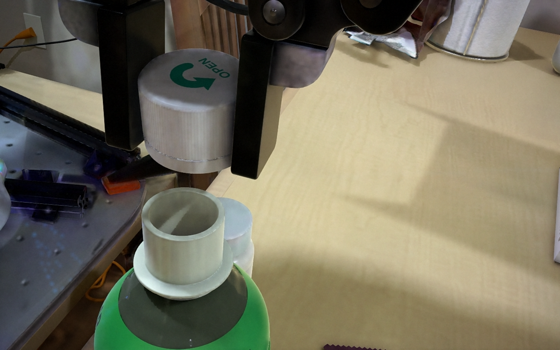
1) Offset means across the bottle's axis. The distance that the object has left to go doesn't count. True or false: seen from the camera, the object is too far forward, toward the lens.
False
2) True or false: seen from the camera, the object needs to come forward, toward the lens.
True
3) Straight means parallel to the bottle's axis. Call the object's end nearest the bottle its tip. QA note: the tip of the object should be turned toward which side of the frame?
Left
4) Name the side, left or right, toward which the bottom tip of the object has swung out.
right
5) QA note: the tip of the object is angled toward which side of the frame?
Right
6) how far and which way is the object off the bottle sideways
4.5 mm right
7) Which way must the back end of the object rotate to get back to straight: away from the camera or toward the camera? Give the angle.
Away from the camera, 8°
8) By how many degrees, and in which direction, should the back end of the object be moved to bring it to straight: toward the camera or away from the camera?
8°, away from the camera
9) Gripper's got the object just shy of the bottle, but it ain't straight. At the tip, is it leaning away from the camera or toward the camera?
Away
